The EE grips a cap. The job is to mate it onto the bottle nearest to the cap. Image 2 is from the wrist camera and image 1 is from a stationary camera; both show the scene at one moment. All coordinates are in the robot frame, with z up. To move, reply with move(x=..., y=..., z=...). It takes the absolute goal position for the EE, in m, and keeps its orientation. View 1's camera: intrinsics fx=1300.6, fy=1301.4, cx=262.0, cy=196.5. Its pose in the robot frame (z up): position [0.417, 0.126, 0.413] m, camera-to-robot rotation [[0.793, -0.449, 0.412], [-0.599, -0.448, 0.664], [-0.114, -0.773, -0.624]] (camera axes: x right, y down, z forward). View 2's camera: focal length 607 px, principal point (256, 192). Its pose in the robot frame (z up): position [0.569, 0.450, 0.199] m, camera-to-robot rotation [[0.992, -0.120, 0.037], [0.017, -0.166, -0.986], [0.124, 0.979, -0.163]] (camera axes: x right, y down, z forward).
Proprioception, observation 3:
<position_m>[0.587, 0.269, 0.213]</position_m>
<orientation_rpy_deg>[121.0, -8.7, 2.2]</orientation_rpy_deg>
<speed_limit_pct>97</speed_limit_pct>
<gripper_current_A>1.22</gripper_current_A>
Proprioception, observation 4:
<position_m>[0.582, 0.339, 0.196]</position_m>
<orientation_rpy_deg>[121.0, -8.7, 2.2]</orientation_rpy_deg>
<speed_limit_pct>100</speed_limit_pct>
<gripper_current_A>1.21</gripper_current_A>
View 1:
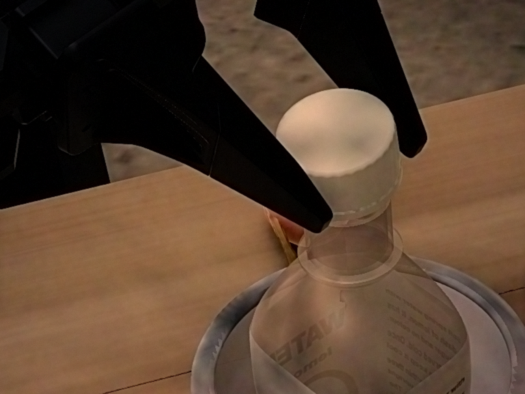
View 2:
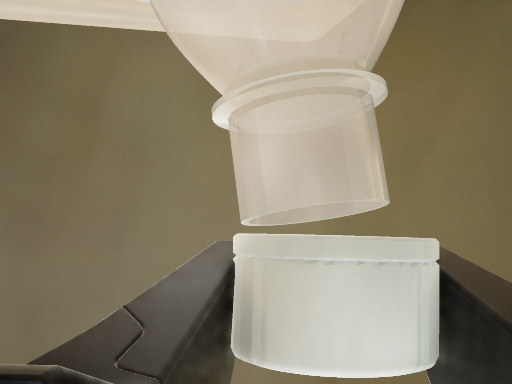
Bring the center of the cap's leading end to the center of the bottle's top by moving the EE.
move(x=0.580, y=0.336, z=0.192)
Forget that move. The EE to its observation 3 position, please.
move(x=0.587, y=0.269, z=0.213)
